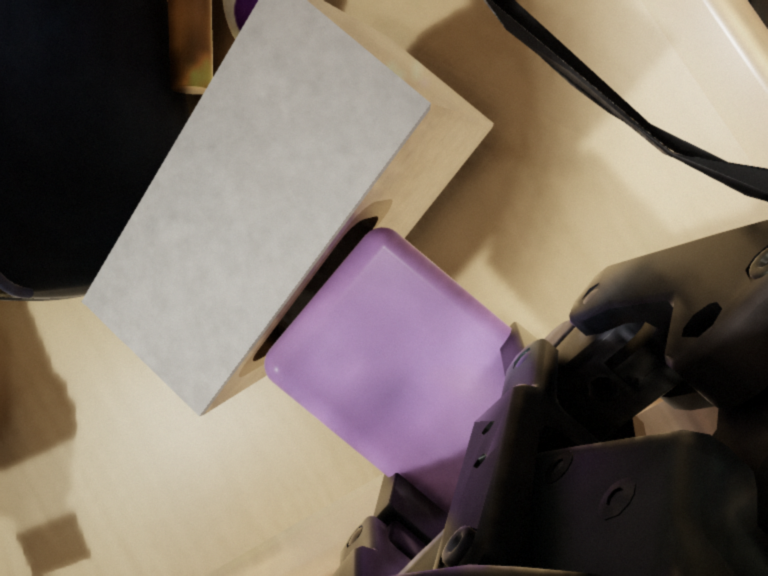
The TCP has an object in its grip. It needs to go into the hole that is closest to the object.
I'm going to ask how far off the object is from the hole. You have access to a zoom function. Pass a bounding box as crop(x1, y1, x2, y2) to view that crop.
crop(200, 110, 570, 480)
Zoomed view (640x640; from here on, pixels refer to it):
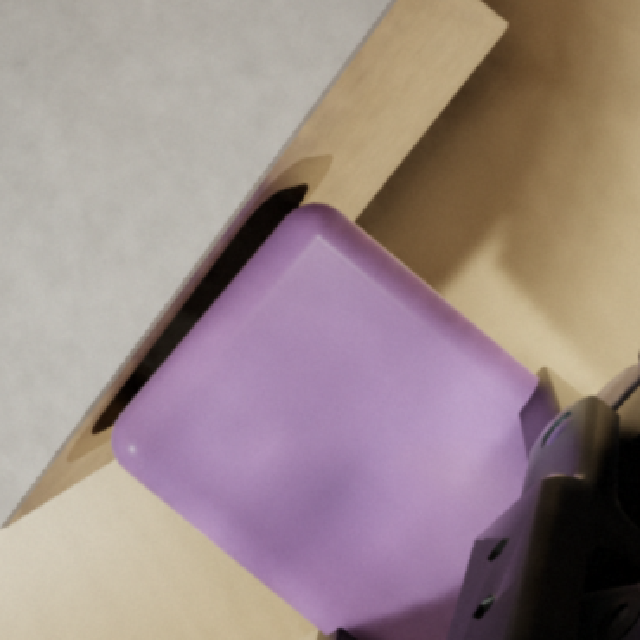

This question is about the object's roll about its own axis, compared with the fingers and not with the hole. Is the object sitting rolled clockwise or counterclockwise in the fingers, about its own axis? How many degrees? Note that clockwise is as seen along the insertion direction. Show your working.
Across its leading end, its midline runs from (107, 430) to (301, 199)
Square in the fingers, that would run from (114, 423) to (299, 199)
So it's rolled about 13° clockwise
Final answer: 13 degrees clockwise

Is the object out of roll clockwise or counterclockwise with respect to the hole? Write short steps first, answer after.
Across its leading end, its midline runs from (107, 430) to (301, 199)
Matched to the hole, that would run from (121, 416) to (295, 202)
So it's rolled about 22° clockwise
Final answer: clockwise

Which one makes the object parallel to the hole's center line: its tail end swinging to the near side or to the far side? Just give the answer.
near side

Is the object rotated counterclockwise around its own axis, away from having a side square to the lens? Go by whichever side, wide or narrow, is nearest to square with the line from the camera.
yes

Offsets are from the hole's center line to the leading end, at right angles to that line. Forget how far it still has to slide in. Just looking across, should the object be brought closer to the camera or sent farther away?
farther away

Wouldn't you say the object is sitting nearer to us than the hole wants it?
Yes

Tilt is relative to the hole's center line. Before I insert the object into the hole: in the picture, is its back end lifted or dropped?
Lifted

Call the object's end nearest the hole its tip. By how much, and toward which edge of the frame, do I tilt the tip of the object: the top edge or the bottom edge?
3° toward the top edge

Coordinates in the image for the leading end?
(204, 314)

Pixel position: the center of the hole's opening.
(199, 311)

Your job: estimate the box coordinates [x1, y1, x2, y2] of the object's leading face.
[99, 194, 303, 436]

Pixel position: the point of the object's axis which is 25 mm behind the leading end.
(330, 419)

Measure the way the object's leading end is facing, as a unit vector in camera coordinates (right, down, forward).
[-0.77, -0.64, -0.04]

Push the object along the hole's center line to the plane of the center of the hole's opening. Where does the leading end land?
(191, 302)
